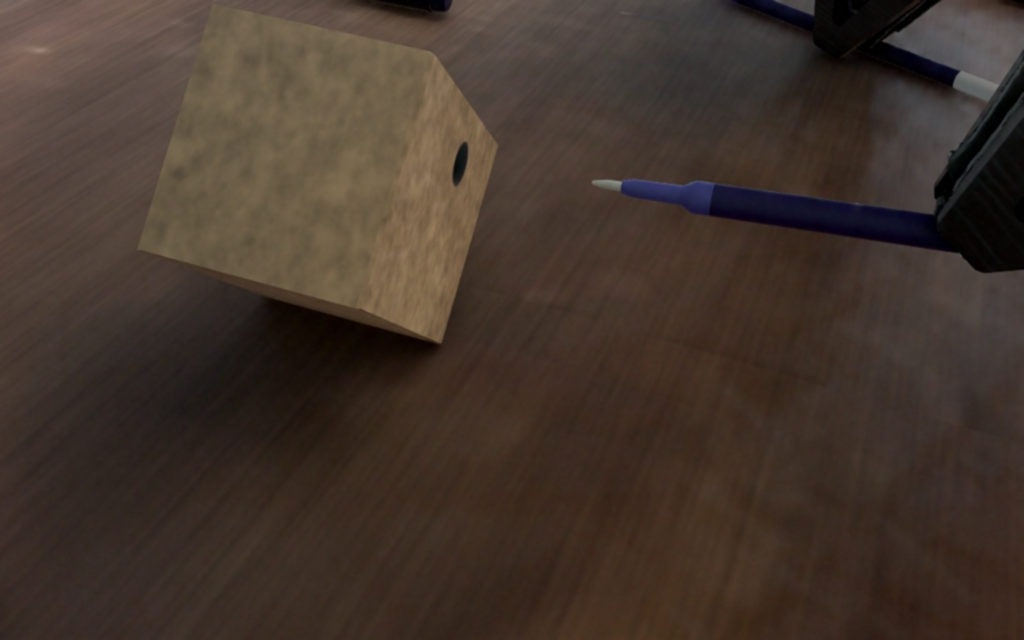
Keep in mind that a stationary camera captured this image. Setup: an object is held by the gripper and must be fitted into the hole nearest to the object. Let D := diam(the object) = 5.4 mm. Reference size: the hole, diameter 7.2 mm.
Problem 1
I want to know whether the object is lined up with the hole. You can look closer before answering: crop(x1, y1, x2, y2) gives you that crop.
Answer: crop(340, 0, 820, 480)
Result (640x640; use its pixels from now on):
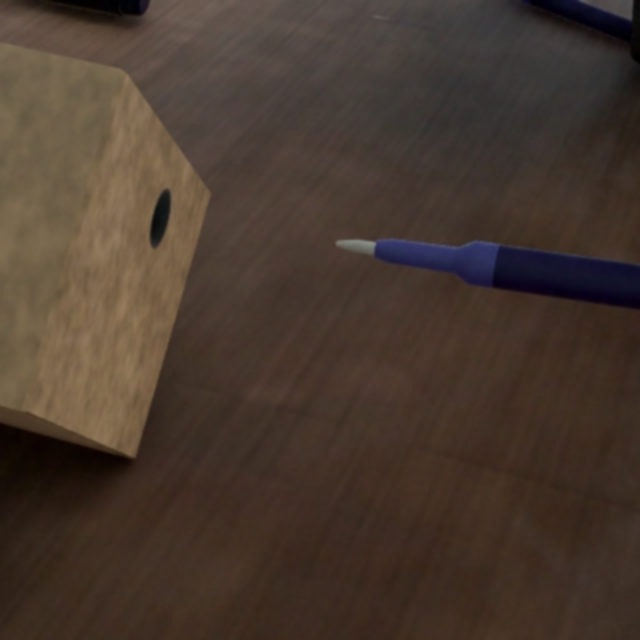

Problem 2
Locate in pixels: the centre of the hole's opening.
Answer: x=160, y=218

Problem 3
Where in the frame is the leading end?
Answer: x=336, y=243

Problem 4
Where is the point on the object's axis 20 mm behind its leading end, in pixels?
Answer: x=496, y=266

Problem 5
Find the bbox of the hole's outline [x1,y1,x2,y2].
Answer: [150, 191, 170, 245]

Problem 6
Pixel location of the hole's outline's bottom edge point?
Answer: x=154, y=245

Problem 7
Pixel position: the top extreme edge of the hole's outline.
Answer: x=166, y=191

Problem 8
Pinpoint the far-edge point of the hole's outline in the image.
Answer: x=167, y=220

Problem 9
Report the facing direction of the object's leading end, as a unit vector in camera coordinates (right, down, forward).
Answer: [-0.95, -0.17, 0.26]

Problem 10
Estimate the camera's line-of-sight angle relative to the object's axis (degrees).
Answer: 77.9

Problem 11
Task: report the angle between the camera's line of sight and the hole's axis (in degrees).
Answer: 74.1

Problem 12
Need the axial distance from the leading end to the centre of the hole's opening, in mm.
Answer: 23.7

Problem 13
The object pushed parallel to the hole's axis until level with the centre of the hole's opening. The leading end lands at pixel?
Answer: x=157, y=200

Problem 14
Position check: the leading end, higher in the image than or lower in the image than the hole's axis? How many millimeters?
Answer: 2.1 mm higher

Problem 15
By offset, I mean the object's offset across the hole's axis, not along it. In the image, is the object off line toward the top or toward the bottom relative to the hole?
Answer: Toward the top

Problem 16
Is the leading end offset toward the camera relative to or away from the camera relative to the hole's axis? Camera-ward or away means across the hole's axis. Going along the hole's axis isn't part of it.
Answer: toward

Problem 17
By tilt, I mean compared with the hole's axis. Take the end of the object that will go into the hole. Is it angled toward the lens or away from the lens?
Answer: Away from the lens

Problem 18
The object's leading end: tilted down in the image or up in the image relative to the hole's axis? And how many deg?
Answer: 4.9 degrees down
